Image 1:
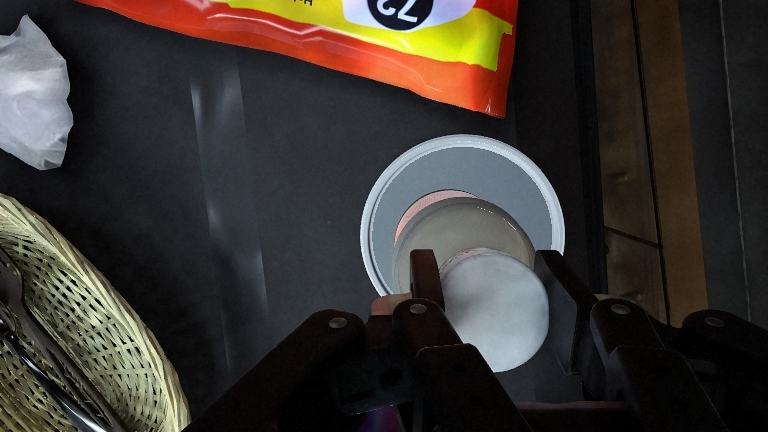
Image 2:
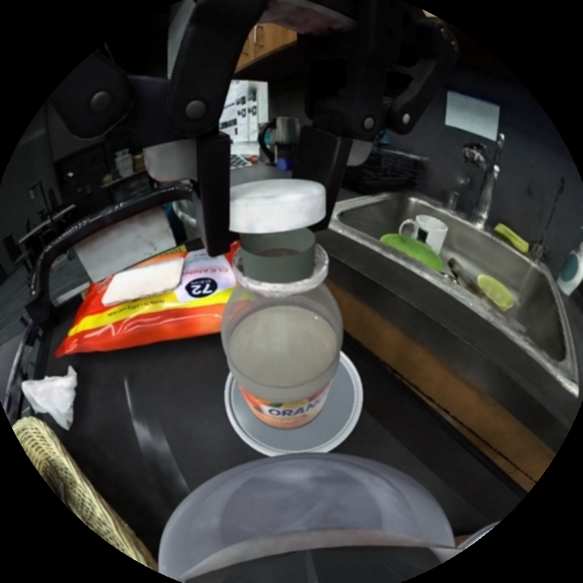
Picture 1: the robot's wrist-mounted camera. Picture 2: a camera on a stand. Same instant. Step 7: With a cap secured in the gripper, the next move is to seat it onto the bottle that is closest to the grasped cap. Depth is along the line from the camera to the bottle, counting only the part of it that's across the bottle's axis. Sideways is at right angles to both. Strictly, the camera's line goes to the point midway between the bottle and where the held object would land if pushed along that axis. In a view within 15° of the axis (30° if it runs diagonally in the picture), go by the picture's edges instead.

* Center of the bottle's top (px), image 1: x=483, y=301
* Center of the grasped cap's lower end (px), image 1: x=486, y=307
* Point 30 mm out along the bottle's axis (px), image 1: x=499, y=329
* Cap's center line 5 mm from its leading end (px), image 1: x=488, y=310
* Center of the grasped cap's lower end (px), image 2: x=271, y=213
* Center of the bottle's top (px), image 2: x=280, y=254
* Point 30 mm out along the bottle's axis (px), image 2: x=277, y=170
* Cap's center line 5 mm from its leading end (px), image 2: x=270, y=199
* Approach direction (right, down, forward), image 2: [0.01, 0.75, 0.66]
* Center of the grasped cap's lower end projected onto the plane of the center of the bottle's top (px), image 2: x=273, y=252
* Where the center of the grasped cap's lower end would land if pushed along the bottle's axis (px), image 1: x=479, y=294
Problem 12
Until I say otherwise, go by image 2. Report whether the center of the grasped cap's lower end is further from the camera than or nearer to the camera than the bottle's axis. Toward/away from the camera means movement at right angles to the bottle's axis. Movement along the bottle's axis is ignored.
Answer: Further
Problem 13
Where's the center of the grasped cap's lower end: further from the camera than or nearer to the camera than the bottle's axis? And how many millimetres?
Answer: 1.4 mm further
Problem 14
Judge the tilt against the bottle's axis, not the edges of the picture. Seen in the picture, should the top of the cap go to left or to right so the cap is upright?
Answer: right
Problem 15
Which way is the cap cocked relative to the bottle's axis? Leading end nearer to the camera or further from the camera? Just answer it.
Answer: Nearer
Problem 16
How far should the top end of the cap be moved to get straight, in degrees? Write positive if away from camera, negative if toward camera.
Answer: -3.3°
